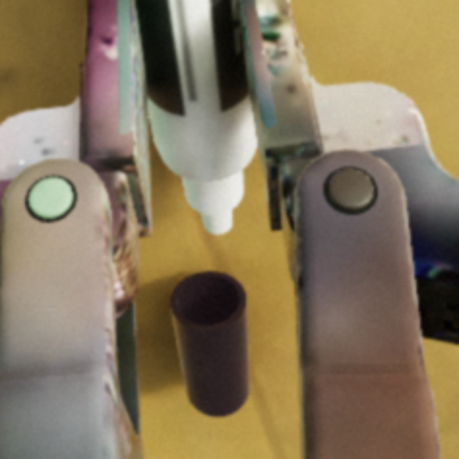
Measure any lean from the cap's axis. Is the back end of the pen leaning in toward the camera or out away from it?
toward

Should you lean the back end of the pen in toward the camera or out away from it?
away

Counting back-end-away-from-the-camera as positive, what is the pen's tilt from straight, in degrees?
-8 degrees

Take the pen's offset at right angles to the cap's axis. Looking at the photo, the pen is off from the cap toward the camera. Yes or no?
Yes

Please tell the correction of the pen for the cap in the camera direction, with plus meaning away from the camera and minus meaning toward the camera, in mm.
+2.2 mm

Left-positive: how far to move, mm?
3.2 mm

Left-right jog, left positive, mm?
3.2 mm

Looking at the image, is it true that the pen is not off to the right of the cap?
No
